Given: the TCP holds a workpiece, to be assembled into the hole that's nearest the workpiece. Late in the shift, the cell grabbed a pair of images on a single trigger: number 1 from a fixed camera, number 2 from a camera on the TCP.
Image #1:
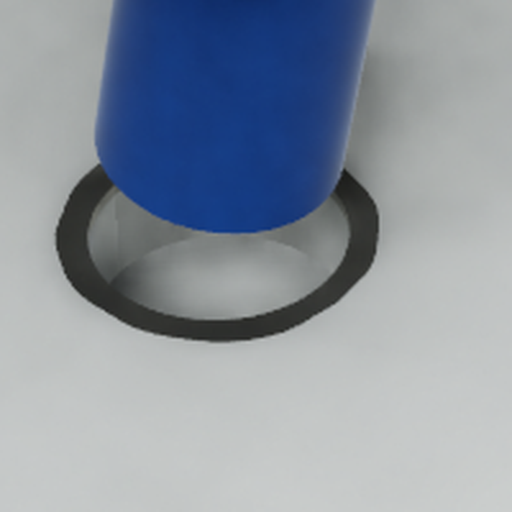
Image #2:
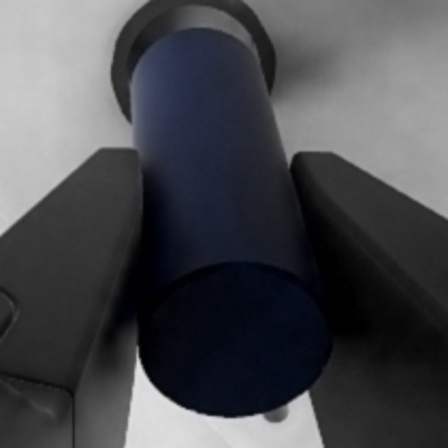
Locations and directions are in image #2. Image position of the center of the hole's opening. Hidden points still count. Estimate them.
x=193, y=71
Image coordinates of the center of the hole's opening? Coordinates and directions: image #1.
x=218, y=232
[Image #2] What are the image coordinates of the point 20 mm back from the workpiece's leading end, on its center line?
x=209, y=169
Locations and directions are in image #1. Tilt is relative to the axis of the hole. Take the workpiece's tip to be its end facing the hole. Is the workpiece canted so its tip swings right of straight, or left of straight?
Left
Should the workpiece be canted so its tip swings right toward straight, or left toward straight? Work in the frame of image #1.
Right
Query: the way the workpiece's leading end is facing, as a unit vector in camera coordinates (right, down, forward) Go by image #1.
[-0.12, 0.73, 0.67]
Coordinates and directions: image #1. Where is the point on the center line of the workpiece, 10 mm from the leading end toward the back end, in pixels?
x=237, y=36
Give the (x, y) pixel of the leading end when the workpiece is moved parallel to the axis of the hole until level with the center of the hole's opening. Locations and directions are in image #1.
x=221, y=232
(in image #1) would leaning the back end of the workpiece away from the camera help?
yes
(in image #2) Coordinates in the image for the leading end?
x=197, y=87
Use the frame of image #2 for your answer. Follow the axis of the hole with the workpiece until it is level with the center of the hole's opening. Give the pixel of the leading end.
x=193, y=72
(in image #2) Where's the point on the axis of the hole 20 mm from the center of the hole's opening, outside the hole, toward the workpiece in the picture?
x=204, y=116
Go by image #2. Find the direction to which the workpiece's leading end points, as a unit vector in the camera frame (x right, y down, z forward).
[-0.01, -0.45, 0.89]
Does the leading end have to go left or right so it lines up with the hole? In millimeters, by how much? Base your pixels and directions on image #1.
0.2 mm left
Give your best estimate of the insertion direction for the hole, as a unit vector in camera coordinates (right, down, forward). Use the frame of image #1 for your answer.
[0.03, 0.79, 0.61]
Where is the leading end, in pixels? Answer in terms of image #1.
x=218, y=148
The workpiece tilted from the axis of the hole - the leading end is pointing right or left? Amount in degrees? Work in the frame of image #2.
0°
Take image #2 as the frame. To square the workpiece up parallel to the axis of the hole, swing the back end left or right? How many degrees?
0°
